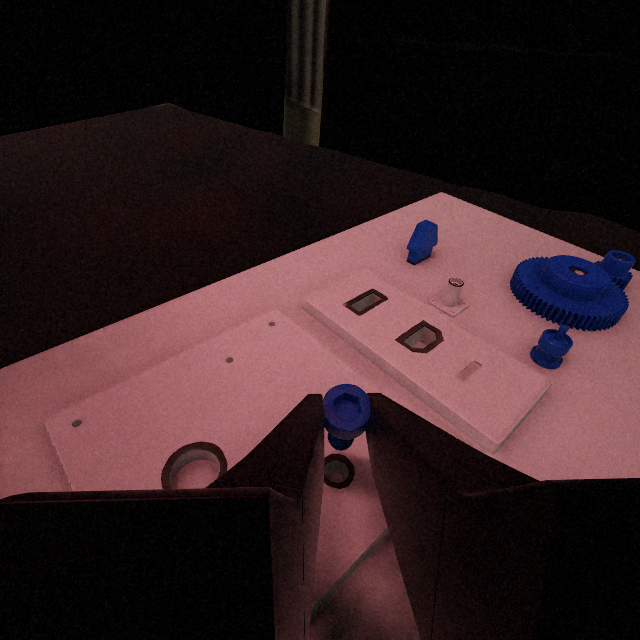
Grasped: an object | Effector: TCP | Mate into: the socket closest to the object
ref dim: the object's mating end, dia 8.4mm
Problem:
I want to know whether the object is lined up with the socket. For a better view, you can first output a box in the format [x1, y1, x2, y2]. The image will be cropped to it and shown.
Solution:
[260, 340, 430, 510]
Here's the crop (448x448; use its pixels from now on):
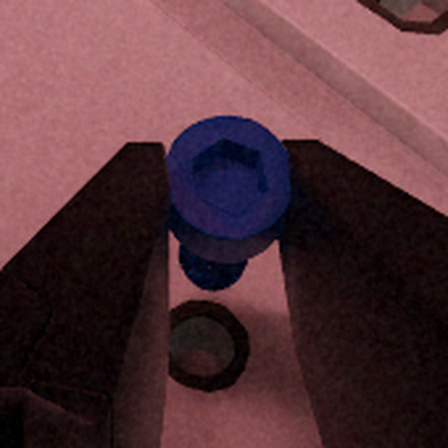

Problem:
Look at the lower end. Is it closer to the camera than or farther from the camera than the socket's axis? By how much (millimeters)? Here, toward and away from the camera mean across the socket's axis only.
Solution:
farther, 0.5 mm

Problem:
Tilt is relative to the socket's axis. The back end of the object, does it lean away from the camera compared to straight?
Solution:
No

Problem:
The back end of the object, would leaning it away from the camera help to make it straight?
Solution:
Yes

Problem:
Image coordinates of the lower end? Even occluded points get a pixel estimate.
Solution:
[212, 256]

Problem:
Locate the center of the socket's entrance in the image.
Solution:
[202, 344]

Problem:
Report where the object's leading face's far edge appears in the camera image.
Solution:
[217, 223]

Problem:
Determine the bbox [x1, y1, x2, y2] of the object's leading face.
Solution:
[177, 223, 246, 291]

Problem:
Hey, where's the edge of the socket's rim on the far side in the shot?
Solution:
[207, 313]

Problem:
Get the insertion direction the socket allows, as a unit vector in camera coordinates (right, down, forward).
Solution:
[-0.06, 0.76, 0.65]

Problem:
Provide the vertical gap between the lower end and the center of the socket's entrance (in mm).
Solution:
19.9 mm

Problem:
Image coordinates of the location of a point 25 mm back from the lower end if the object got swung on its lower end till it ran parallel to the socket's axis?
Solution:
[233, 124]

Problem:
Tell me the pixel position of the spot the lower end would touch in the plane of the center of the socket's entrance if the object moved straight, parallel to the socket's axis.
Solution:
[198, 340]

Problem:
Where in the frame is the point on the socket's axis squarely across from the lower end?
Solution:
[215, 260]
